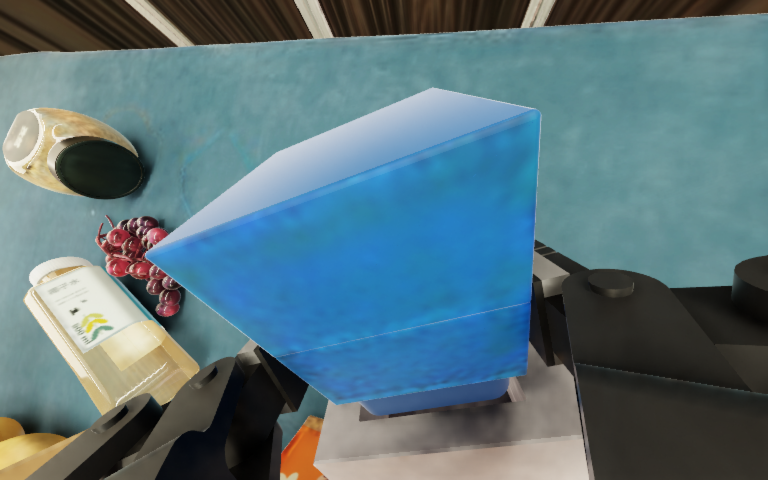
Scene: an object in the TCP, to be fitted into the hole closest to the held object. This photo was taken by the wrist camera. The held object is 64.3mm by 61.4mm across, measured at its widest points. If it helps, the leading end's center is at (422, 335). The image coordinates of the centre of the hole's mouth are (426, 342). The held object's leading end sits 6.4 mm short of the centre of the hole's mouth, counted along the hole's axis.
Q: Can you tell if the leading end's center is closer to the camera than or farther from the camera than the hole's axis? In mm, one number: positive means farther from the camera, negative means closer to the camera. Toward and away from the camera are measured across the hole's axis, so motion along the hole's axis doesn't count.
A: -1.0
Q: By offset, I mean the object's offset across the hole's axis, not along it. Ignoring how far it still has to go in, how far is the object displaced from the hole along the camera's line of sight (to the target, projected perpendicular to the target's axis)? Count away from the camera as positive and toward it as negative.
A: -1.0 mm
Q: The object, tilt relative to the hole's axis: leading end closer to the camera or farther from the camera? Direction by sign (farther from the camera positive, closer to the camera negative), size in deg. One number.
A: 10
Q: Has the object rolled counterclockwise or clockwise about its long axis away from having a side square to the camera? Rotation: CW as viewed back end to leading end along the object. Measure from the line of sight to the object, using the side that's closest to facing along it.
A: Clockwise
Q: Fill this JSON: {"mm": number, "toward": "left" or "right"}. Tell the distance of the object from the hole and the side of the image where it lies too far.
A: {"mm": 0.9, "toward": "left"}
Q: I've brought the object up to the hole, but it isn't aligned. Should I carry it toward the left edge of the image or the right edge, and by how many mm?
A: The right edge, 0.9 mm
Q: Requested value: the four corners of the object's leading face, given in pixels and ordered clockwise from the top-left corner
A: (366, 300), (465, 276), (518, 395), (361, 419)
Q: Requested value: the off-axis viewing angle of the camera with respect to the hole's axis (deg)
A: 39°
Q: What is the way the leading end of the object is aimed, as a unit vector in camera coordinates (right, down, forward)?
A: [0.33, 0.76, 0.57]
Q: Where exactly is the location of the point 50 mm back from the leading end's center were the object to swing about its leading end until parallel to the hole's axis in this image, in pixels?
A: (391, 251)
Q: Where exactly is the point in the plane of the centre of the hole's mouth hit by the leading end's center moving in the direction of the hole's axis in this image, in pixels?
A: (425, 344)
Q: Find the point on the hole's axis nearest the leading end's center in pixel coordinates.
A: (423, 333)
